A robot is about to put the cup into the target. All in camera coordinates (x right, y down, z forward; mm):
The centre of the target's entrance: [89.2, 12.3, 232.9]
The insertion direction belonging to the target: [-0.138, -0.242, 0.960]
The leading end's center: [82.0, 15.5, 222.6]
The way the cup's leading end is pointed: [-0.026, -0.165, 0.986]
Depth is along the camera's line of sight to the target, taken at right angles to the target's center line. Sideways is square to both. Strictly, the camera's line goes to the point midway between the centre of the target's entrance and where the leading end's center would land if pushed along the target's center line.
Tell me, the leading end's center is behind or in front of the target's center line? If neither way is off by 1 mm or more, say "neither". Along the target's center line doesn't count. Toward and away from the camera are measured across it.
in front

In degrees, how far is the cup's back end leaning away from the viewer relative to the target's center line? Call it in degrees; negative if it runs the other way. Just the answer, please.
-8

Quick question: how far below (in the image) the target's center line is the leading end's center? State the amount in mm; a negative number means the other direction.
5

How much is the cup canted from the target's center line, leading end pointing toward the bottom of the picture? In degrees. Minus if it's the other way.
1
